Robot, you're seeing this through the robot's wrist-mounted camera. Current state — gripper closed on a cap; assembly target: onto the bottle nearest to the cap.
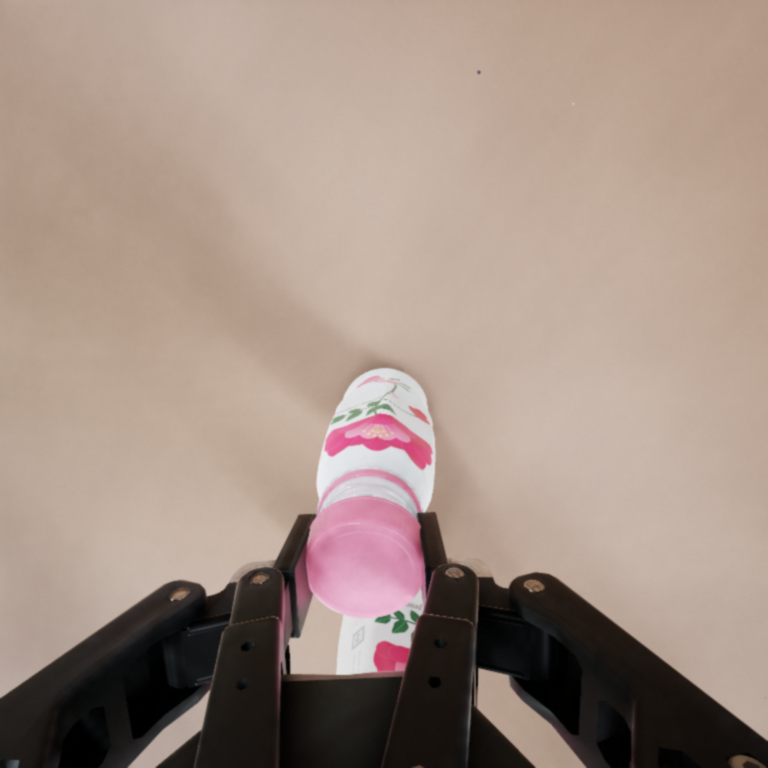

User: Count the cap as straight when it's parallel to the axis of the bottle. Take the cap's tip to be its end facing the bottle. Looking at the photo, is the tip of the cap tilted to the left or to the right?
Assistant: To the left.
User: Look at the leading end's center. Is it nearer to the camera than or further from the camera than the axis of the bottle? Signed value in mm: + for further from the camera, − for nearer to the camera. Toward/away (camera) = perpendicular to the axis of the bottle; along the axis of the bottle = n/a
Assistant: 0.0
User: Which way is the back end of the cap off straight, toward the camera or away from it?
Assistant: Away from the camera, by 8°.
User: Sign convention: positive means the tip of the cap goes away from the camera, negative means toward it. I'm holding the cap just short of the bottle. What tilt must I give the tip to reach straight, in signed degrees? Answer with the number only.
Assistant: 8
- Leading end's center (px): (366, 547)
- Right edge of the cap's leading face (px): (425, 554)
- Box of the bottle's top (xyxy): [318, 493, 415, 583]
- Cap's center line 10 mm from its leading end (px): (364, 568)
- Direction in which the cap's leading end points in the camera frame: [0.01, -0.32, 0.95]
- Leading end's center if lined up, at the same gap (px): (365, 547)
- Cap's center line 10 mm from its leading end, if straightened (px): (363, 564)
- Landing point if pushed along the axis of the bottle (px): (367, 539)
